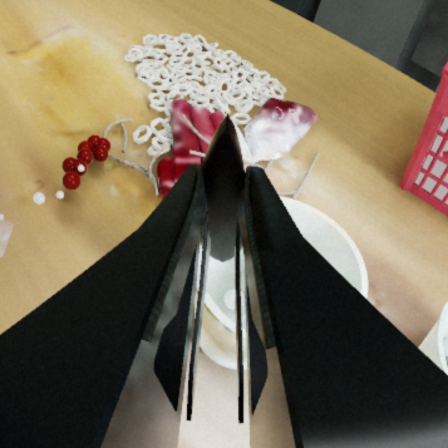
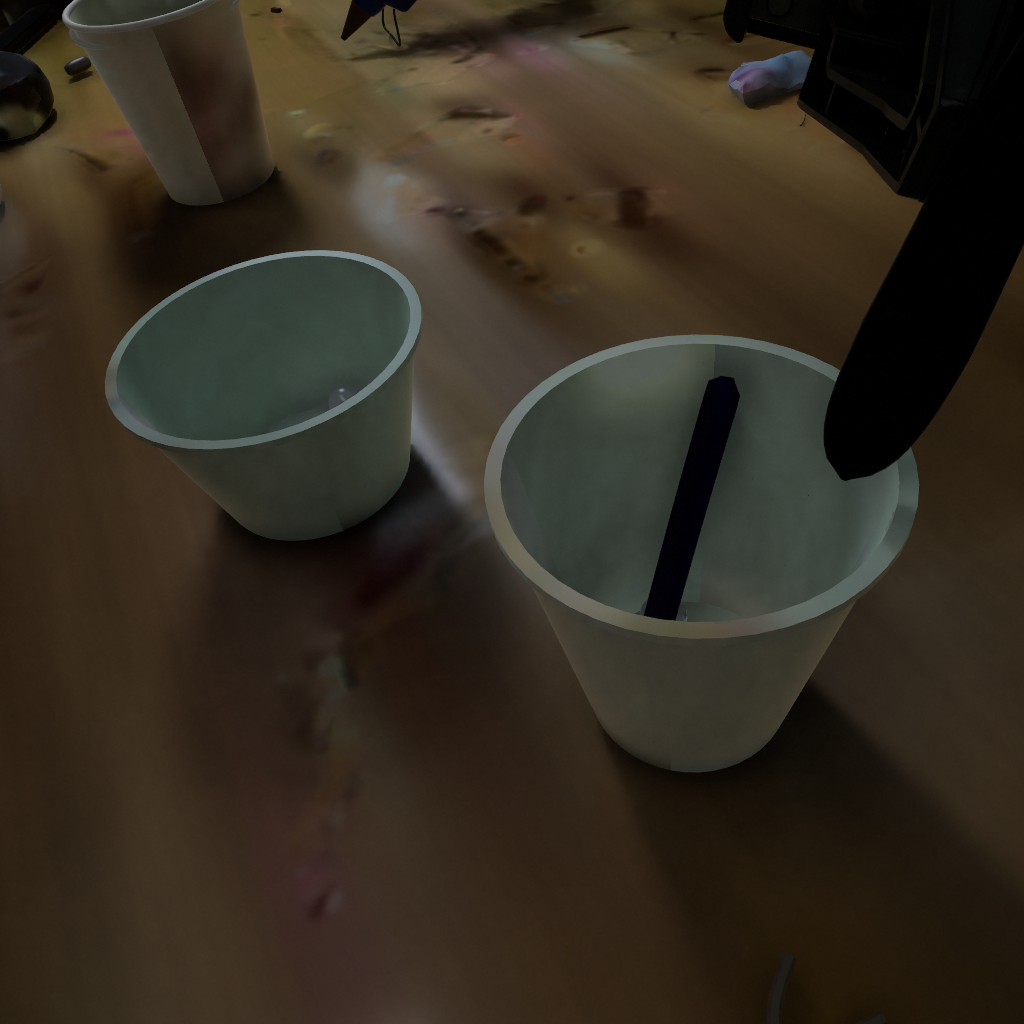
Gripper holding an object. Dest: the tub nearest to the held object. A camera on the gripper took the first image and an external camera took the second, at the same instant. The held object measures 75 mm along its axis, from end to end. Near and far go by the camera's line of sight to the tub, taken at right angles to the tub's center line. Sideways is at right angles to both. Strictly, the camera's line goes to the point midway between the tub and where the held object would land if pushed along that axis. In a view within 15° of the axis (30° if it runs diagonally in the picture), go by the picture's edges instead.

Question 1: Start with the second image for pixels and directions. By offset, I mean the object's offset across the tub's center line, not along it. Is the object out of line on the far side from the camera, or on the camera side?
On the camera side, 1.6 mm.
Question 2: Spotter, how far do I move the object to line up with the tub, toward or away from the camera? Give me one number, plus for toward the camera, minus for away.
-1.6 mm
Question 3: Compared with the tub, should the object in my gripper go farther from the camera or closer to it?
It should go farther from the camera.
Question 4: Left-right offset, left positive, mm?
-25.3 mm
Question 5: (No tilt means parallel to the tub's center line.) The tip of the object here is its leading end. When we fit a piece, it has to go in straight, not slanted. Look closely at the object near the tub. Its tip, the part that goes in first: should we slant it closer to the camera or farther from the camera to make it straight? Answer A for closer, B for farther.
B
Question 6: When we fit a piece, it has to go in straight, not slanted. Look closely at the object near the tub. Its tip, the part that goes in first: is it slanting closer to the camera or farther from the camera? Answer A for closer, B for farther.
A
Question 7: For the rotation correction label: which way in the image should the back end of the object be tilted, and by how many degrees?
Left, 14°
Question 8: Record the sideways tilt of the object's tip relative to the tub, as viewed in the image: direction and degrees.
Left, 14°
